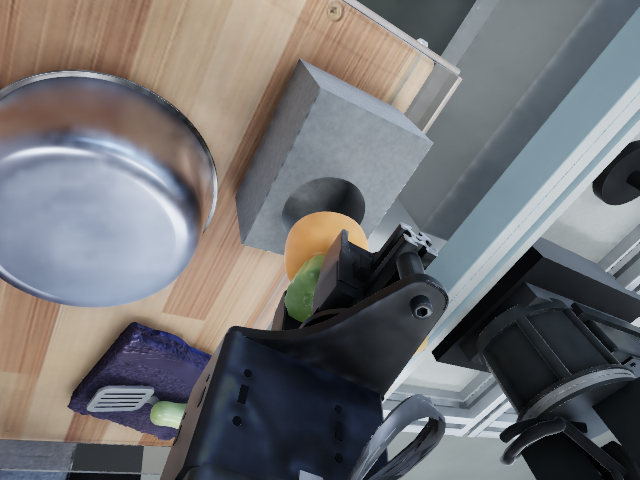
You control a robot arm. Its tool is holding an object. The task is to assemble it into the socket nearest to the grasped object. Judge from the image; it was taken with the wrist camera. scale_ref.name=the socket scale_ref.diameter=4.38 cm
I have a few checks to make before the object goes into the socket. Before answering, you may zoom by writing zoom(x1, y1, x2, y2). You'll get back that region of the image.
zoom(230, 130, 440, 340)
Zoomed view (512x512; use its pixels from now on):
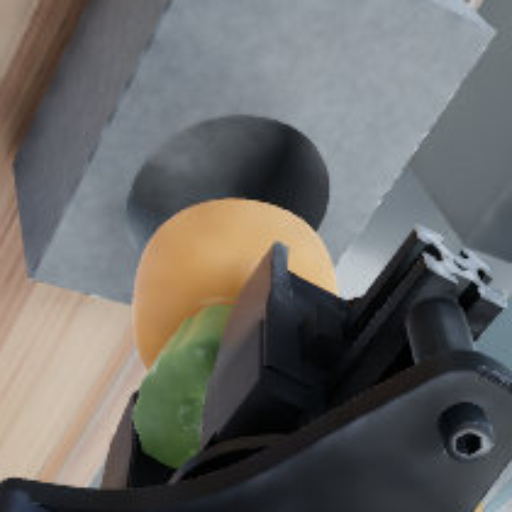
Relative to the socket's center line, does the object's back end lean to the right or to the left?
Left
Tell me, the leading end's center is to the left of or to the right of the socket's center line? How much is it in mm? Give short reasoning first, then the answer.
Leading end at (235, 280), socket at (229, 206)
Gap along the axis ≈ 22.2 mm
Pushed straight in, it lands at (210, 216)
Its miss has a component of 22.1 px to the left
Scale that way ≈ 4.78 px/mm
Offset = 22.1 / 4.78 = 4.6 mm
So: 4.6 mm left
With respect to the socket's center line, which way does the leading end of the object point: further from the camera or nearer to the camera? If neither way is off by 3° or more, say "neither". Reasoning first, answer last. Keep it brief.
Leading end at (235, 280)
10 mm back along its center line: (235, 309)
If it were straight, that would be at (248, 313)
The difference has a component of 7.3 px nearer to the camera
At about 3.99 px/mm, that's 7.3 / 3.99 = 1.8 mm
Its back end leans asin(1.8 / 10) = 10° that way, so its leading end points further from the camera
So: Further
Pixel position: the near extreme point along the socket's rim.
(196, 122)
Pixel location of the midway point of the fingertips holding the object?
(241, 361)
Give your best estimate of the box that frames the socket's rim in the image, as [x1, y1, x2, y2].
[126, 115, 329, 288]
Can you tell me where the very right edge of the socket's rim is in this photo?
(327, 166)
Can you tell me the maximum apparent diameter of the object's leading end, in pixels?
195
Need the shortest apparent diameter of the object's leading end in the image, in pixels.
162
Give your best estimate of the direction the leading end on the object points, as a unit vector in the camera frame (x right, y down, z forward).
[0.01, -0.52, 0.85]
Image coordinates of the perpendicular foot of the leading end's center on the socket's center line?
(257, 270)
